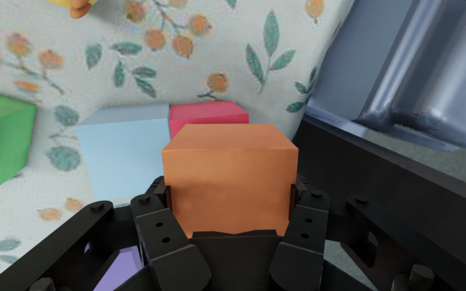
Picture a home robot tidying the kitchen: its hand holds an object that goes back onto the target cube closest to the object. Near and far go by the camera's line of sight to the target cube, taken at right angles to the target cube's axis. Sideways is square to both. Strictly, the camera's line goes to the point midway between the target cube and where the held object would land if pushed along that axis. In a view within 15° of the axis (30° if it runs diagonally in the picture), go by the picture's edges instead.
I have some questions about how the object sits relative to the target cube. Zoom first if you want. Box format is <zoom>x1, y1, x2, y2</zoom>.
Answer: <zoom>120, 50, 330, 260</zoom>
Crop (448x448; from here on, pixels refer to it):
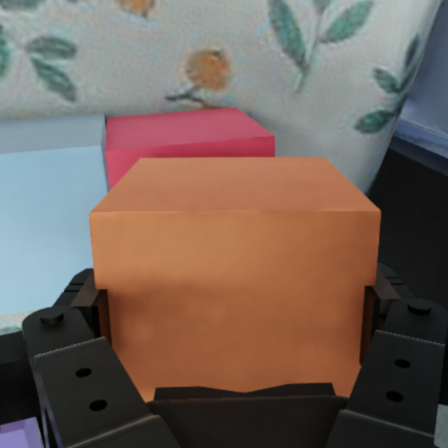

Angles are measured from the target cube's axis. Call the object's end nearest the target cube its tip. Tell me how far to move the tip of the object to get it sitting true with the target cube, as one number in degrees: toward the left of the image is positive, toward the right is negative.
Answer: 10°

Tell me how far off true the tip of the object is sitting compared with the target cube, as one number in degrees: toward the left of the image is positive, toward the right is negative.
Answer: -10°

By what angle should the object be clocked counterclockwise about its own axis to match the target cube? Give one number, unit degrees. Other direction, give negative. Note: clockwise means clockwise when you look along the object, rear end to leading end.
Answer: +2

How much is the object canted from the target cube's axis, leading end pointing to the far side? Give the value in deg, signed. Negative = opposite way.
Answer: +10

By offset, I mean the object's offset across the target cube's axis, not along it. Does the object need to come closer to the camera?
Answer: Yes.

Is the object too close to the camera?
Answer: No.

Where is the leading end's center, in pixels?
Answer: (233, 244)

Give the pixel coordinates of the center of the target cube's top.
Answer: (198, 221)

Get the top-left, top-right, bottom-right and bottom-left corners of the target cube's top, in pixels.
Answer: (104, 150), (276, 134), (276, 279), (125, 303)

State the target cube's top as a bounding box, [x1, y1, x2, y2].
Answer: [104, 134, 276, 303]

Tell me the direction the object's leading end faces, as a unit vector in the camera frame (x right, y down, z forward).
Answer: [-0.03, -0.28, 0.96]

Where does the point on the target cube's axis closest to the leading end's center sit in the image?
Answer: (208, 245)

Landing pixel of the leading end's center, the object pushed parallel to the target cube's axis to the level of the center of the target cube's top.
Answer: (220, 220)

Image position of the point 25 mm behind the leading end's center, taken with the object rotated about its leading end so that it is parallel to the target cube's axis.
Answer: (249, 274)
